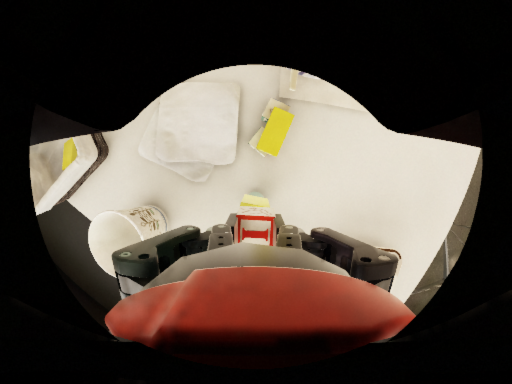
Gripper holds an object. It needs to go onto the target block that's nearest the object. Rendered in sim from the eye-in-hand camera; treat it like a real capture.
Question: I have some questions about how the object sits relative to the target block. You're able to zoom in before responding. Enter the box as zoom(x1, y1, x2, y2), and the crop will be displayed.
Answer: zoom(190, 170, 290, 270)
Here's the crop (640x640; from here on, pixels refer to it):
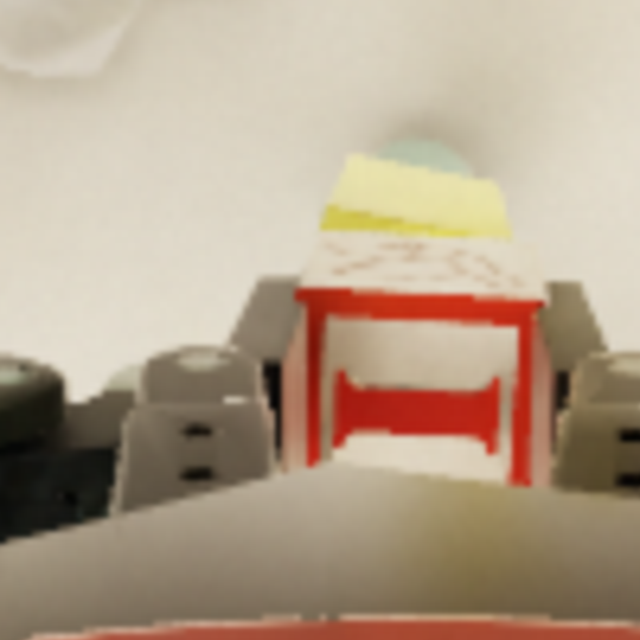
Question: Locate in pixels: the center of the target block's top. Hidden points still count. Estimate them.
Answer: (401, 317)
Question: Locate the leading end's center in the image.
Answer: (422, 340)
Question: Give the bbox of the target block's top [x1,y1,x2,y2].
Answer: [288, 204, 516, 426]
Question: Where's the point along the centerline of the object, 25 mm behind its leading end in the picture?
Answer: (417, 400)
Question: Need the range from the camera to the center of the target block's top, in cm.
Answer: 22.4 cm
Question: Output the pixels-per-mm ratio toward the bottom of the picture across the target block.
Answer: 6.4
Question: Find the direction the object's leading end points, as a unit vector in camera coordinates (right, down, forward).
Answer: [0.03, -0.16, 0.99]
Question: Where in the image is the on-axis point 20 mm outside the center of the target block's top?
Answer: (398, 352)
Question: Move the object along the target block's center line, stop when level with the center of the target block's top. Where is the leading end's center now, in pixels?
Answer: (423, 306)
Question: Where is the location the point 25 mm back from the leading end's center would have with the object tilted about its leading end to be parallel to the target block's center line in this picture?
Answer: (422, 392)
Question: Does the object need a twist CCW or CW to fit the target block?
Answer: It needs a 9° twist CW.
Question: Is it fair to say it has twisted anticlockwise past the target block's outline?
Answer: Yes
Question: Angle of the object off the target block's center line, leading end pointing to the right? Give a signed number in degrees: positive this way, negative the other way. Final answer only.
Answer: 1
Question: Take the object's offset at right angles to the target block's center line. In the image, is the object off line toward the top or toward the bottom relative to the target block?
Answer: Toward the top
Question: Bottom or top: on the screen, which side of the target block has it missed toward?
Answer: top
